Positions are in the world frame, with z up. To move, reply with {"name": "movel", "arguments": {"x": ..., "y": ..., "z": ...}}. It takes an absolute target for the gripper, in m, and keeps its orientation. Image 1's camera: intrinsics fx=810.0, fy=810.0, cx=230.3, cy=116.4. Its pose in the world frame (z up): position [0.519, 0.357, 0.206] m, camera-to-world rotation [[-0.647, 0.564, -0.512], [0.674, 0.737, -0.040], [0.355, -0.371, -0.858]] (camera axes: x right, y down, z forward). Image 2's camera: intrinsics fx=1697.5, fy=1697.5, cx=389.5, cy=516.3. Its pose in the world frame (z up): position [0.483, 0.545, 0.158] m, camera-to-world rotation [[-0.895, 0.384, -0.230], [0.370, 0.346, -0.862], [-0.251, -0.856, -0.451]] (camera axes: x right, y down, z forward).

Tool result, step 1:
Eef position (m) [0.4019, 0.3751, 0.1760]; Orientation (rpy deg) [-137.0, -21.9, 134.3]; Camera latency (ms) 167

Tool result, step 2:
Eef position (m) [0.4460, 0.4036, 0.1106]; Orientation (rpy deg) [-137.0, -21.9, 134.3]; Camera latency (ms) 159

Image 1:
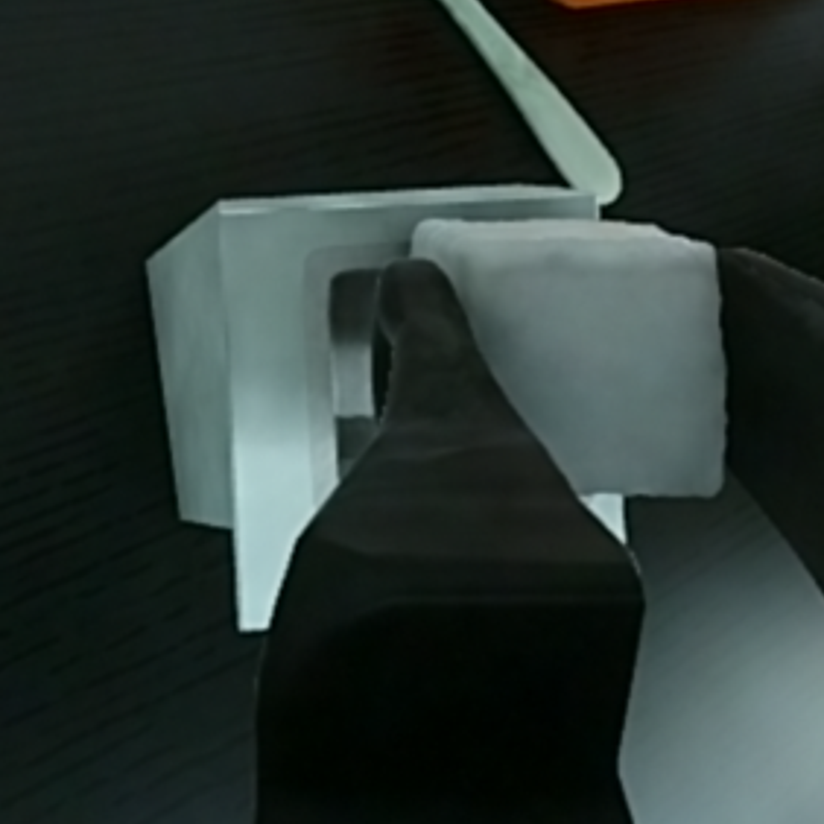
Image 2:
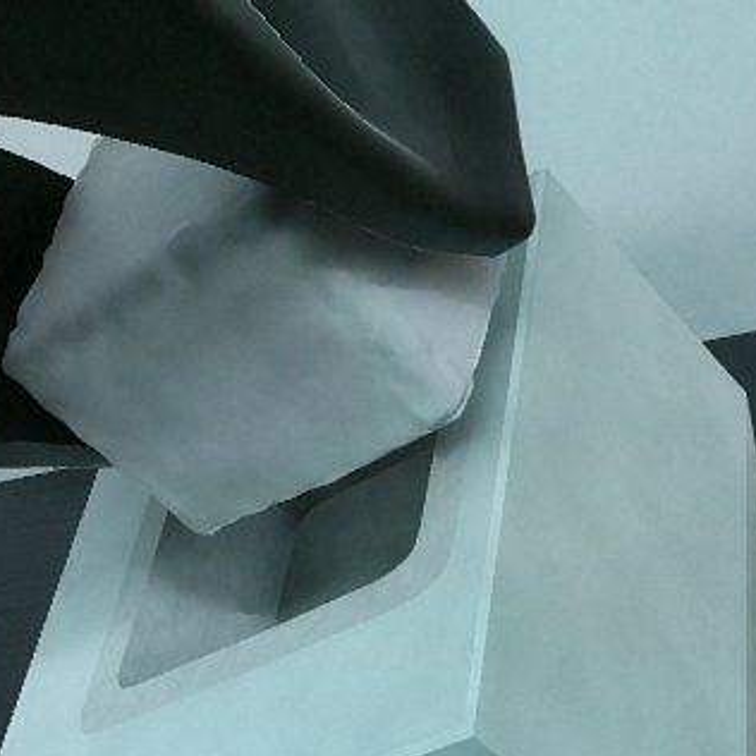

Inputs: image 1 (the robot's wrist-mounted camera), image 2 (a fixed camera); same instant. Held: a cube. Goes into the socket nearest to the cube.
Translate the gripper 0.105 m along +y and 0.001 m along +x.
{"name": "movel", "arguments": {"x": 0.4470, "y": 0.5086, "z": 0.1106}}

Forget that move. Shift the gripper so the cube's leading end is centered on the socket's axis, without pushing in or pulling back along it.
{"name": "movel", "arguments": {"x": 0.4578, "y": 0.4034, "z": 0.1042}}

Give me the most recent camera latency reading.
159 ms
